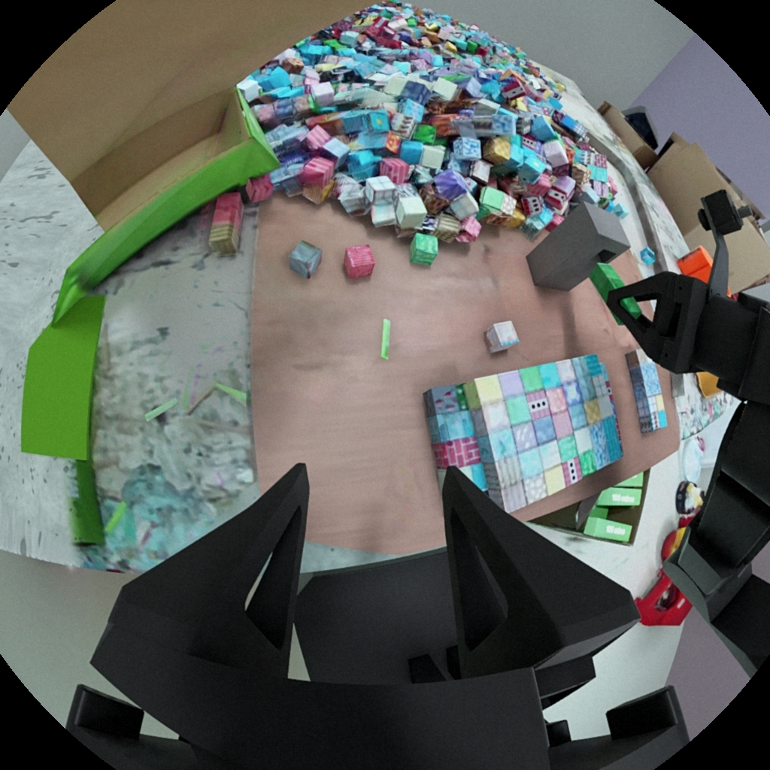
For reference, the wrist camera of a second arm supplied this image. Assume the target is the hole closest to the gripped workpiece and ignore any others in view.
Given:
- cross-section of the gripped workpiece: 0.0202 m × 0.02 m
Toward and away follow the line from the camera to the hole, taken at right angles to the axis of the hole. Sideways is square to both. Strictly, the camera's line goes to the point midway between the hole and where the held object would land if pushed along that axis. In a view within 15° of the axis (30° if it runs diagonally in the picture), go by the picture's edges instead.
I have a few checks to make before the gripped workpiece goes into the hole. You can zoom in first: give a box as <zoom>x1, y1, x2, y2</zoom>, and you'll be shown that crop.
<zoom>540, 230, 650, 340</zoom>
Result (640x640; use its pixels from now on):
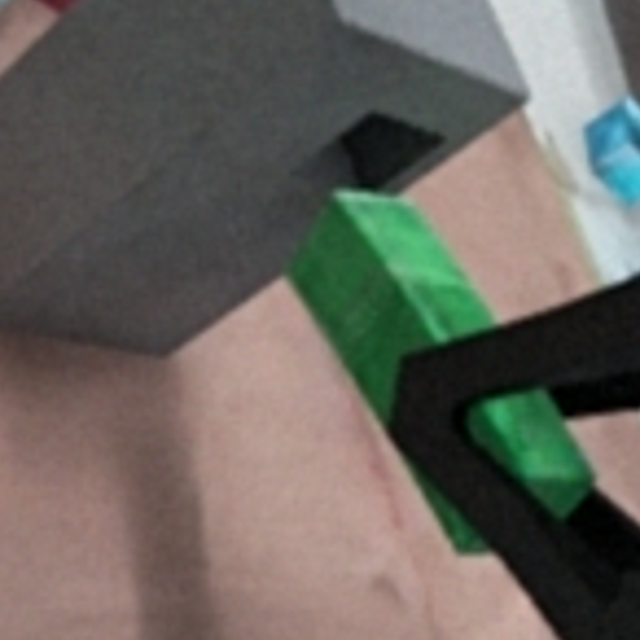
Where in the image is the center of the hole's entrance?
[369, 156]
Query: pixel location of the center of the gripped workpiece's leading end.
[347, 235]
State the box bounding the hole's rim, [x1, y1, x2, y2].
[286, 109, 449, 199]
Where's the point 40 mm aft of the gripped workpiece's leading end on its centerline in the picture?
[467, 417]
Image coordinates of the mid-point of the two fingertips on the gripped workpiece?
[435, 404]
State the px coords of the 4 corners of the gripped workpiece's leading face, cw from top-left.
[334, 188], [413, 198], [358, 279], [279, 273]
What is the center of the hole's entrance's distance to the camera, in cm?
34.4 cm
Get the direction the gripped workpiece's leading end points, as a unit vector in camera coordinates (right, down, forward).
[-0.16, -0.87, 0.46]
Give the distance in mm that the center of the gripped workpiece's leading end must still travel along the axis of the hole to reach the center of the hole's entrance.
10 mm
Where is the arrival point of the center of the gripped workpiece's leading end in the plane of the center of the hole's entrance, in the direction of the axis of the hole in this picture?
[328, 185]
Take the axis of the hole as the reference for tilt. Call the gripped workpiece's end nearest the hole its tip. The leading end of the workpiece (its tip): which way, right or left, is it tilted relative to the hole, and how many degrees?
Left, 14°
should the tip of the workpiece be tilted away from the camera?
no
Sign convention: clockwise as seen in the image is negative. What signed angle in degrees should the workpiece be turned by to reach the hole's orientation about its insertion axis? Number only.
-7
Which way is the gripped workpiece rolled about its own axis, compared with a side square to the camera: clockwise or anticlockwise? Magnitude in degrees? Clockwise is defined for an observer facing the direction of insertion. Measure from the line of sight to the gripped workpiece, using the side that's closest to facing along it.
Anticlockwise, 32 degrees
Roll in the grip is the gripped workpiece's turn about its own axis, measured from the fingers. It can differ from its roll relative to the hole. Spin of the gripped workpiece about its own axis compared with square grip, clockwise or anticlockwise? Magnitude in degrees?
Anticlockwise, 7 degrees
